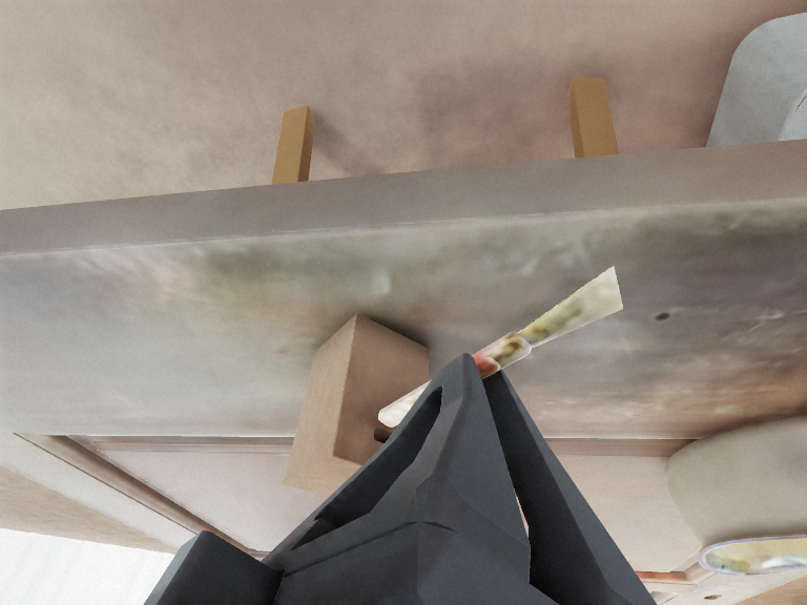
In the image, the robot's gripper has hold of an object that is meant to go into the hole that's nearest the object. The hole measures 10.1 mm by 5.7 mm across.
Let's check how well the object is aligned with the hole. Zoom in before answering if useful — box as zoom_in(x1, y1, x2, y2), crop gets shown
zoom_in(320, 360, 430, 470)
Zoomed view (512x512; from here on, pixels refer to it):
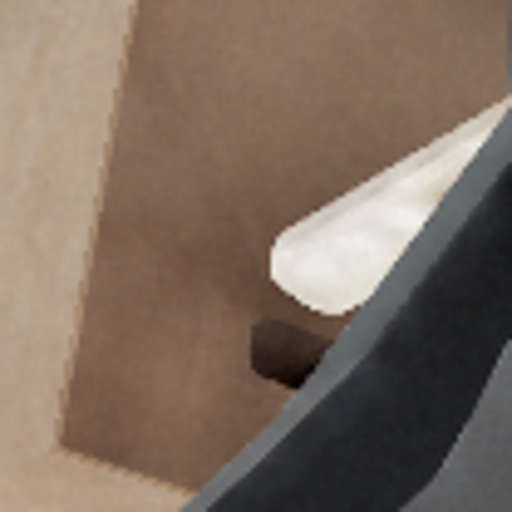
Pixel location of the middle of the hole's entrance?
[297, 358]
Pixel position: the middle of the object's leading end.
[297, 280]
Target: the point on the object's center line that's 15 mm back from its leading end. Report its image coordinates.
[397, 223]
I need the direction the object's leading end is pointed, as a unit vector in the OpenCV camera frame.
[-0.58, 0.49, 0.66]
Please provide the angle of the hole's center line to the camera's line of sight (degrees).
39.2°
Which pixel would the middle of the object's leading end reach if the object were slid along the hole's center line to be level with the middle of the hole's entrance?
[246, 310]
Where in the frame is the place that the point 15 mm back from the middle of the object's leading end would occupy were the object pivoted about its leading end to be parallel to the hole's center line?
[400, 220]
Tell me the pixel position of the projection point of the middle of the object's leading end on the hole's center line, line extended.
[350, 329]
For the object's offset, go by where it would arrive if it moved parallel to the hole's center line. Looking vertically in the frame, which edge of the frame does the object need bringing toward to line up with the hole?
The bottom edge
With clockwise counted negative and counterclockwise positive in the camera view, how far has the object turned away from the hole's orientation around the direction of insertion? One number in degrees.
-16.7°
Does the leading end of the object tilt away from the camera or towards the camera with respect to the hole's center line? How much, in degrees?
away, 1.8°
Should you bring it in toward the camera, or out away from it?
Out away from it
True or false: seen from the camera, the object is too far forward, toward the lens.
True
